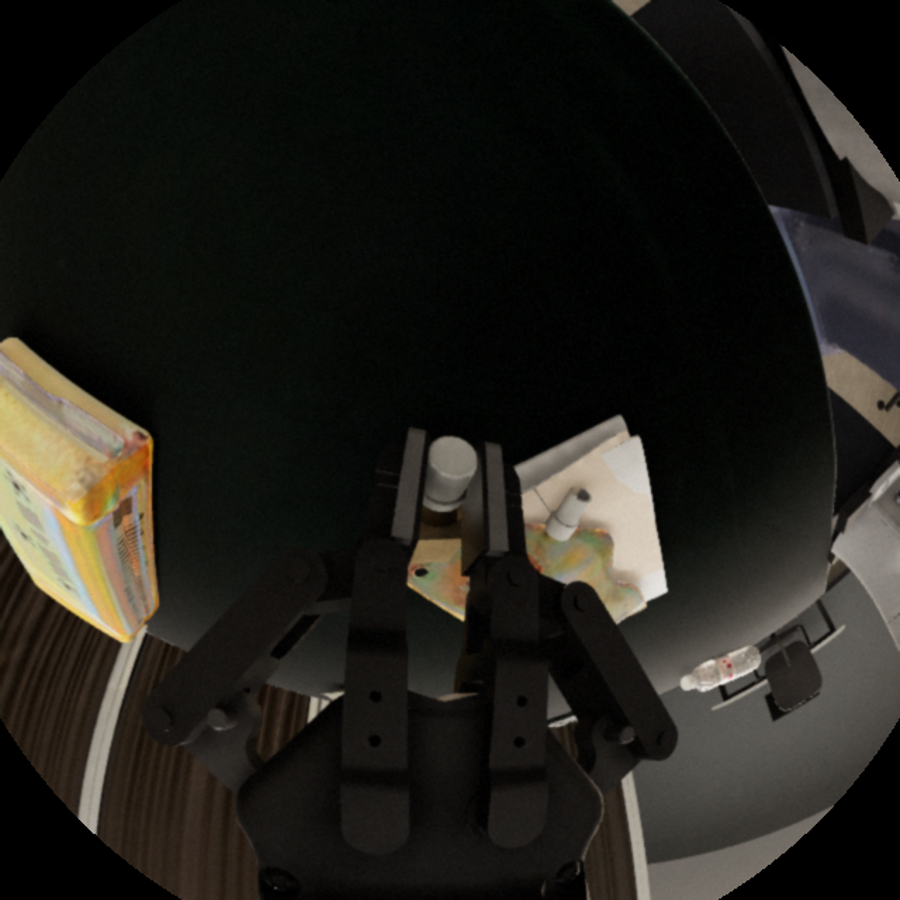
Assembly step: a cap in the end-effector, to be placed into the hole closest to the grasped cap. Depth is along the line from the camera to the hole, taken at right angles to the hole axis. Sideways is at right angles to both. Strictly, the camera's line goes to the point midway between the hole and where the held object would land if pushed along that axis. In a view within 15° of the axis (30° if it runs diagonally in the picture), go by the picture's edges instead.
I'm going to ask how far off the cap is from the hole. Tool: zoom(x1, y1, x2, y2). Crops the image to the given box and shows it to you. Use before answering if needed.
zoom(370, 400, 520, 550)
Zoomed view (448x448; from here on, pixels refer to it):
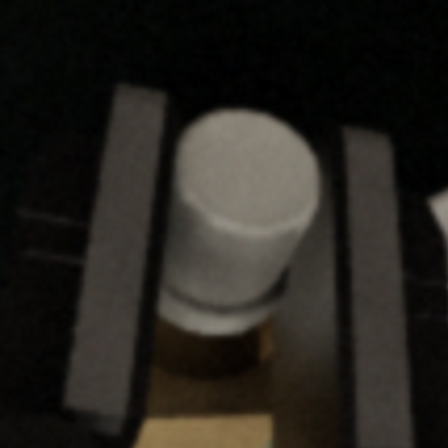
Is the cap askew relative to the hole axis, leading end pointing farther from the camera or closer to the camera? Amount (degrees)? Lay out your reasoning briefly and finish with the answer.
If it were straight, the cap would be seen about 33° from end-on
It's seen about 32° from end-on
Its tail end leans 33 - 32 = 1° closer to the camera, so its leading end points farther from the camera
Final answer: Farther, 1°
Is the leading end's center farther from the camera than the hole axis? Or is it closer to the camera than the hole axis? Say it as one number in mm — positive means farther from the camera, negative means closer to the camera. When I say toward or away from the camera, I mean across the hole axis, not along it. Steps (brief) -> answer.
Leading end at [208, 262], hole at [197, 299]
Gap along the axis ≈ 13.0 mm
Pushed straight in, it lands at [183, 315]
Its miss has a component of 20.3 px closer to the camera
Scale that way ≈ 6.99 px/mm
Offset = 20.3 / 6.99 = 2.9 mm
Final answer: -2.9
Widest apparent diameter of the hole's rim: 179 px
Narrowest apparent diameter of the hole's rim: 151 px
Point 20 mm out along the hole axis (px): [239, 212]
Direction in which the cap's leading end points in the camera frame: [-0.23, 0.57, 0.79]
